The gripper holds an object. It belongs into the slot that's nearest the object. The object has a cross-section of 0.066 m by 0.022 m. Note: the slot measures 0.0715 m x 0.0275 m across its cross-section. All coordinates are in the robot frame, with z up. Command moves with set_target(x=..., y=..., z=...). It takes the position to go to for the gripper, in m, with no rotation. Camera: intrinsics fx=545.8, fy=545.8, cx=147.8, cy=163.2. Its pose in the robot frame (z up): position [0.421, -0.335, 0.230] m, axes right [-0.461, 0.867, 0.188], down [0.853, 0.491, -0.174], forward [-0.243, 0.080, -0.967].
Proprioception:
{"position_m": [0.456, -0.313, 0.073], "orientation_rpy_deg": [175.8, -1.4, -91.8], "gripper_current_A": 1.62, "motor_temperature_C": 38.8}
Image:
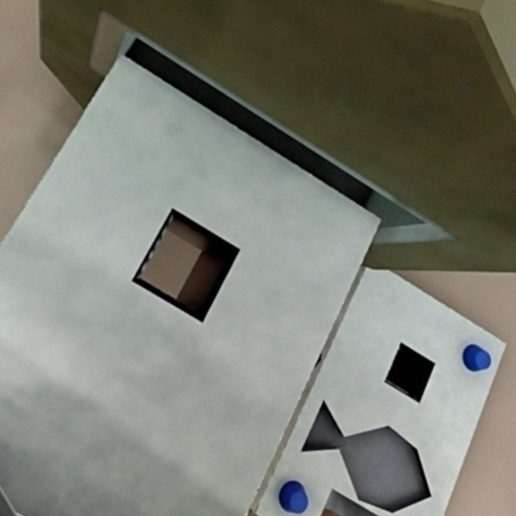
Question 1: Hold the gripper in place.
set_target(x=0.456, y=-0.313, z=0.073)

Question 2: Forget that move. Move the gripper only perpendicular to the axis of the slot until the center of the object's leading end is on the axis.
set_target(x=0.456, y=-0.311, z=0.077)
